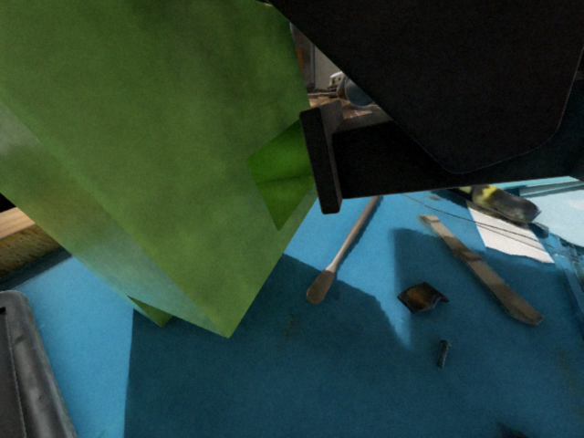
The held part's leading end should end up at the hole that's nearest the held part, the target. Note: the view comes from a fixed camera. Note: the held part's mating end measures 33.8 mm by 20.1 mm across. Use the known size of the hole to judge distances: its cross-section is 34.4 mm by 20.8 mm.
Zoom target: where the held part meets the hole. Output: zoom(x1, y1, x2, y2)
zoom(130, 0, 420, 290)
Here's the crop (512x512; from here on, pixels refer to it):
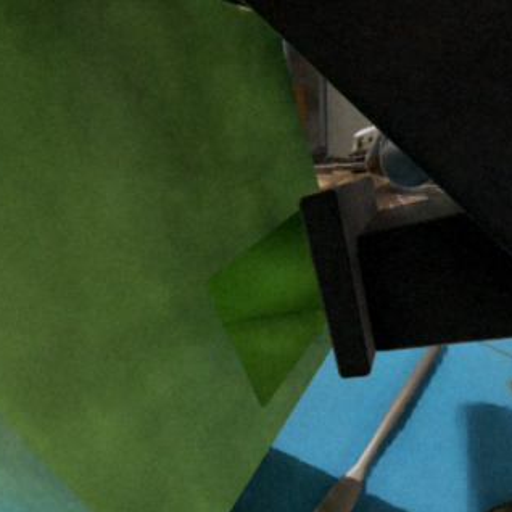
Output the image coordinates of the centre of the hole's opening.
(288, 295)
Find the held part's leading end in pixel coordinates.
(346, 261)
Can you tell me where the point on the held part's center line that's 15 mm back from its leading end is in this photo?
(466, 234)
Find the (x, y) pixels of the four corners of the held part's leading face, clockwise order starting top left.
(290, 187), (353, 180), (373, 297), (336, 381)
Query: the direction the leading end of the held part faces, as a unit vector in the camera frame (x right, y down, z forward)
[-0.91, 0.08, 0.41]
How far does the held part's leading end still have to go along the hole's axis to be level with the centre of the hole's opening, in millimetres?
12 mm
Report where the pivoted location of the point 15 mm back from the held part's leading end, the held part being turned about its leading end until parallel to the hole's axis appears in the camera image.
(466, 235)
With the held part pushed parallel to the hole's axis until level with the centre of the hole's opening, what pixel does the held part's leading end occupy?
(277, 277)
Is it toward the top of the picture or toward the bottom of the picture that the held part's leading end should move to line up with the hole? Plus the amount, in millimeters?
Down, 3 mm
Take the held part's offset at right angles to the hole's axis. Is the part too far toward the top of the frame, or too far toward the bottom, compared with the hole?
Too far toward the top
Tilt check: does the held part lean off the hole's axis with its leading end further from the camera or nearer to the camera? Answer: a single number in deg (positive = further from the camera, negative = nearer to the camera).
-8.1
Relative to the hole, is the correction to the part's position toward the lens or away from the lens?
Away from the lens
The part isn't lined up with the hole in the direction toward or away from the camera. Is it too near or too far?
Too near
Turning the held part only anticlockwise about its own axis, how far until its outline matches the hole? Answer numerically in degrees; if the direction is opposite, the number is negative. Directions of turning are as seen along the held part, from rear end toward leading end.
6.7
